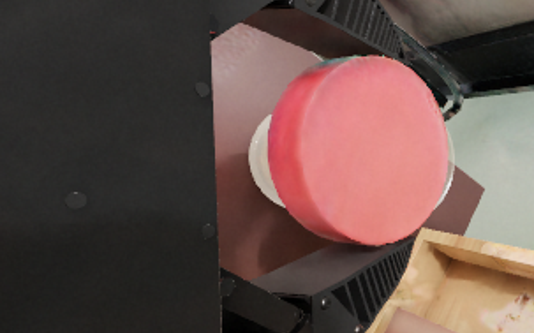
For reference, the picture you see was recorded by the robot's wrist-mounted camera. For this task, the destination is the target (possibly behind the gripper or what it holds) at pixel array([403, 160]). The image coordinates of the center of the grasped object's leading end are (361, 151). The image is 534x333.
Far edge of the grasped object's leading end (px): (423, 153)
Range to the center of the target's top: 21.0 cm
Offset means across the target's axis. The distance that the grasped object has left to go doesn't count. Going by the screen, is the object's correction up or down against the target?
The correction is down on the screen.
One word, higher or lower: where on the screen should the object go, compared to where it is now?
lower
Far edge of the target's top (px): (455, 161)
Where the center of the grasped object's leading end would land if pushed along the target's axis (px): (337, 151)
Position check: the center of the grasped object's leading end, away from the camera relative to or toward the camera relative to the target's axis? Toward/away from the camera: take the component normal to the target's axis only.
Toward
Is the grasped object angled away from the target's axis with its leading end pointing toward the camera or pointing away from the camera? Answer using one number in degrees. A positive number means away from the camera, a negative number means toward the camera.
-13.5
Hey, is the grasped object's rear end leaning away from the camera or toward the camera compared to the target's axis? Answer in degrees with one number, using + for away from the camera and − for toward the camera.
13.5
